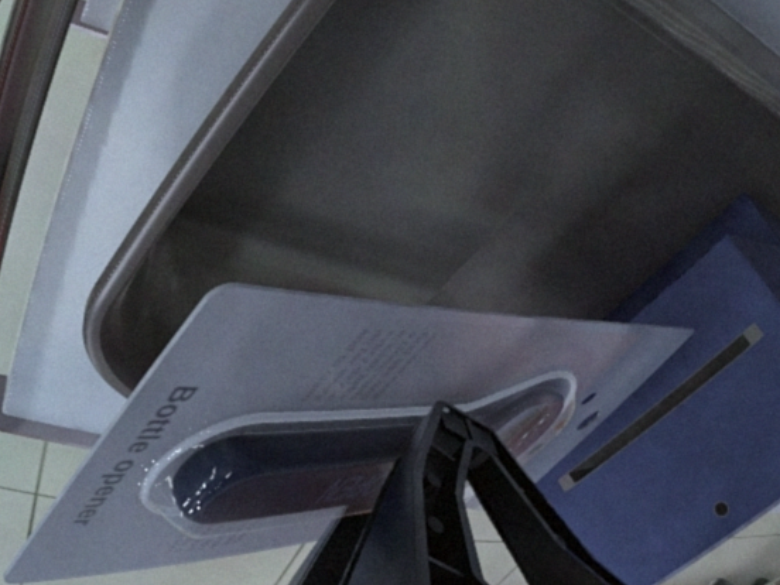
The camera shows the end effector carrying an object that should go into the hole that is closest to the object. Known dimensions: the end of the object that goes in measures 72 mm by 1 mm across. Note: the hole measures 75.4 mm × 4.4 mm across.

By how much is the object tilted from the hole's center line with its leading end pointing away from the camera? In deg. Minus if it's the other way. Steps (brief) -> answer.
Leading end at (605, 416)
50 mm back along its center line: (515, 430)
If it were straight, that would be at (502, 433)
The difference has a component of 12.9 px closer to the camera
At about 3.57 px/mm, that's 12.9 / 3.57 = 3.6 mm
Its back end leans asin(3.6 / 50) = 4° that way, so its leading end points farther from the camera
So: 4

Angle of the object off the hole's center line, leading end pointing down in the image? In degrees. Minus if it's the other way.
0

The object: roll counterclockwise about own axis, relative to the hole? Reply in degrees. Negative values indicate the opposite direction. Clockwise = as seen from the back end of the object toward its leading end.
5
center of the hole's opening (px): (655, 413)
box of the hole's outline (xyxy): [568, 333, 751, 484]
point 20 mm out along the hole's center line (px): (626, 419)
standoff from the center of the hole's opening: 32.0 mm
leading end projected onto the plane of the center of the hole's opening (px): (654, 407)
